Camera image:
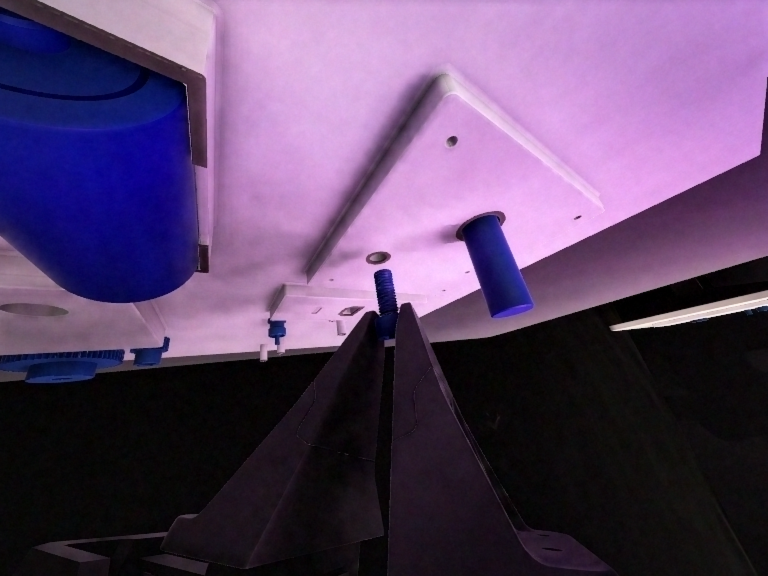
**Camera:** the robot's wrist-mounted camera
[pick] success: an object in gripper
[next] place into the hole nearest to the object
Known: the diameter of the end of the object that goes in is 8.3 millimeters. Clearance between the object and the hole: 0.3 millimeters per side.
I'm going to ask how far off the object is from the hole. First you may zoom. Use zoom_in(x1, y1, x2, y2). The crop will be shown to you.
zoom_in(300, 180, 470, 350)
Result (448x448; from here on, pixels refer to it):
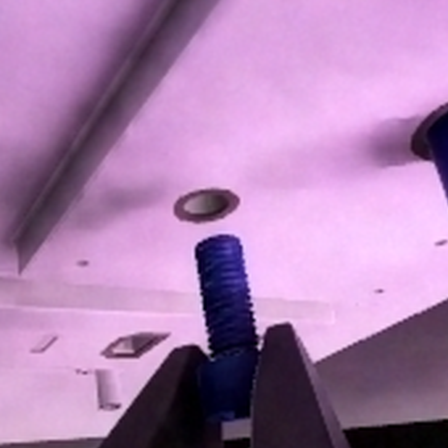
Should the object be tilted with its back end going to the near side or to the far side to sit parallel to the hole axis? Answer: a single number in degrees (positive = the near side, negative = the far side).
1
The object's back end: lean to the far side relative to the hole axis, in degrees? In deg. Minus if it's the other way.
1
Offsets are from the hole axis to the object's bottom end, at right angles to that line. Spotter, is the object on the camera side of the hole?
Yes
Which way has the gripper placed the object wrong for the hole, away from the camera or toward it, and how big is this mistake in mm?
Toward the camera, 9.4 mm.
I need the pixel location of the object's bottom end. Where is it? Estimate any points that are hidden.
(217, 245)
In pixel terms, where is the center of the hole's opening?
(206, 206)
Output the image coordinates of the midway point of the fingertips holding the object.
(246, 343)
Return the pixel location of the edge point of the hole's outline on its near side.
(204, 194)
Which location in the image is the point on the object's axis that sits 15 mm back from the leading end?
(232, 330)
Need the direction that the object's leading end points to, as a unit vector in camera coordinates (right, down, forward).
[-0.16, -0.93, 0.34]
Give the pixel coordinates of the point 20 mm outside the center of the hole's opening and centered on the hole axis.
(224, 304)
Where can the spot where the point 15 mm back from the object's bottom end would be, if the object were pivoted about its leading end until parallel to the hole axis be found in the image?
(233, 329)
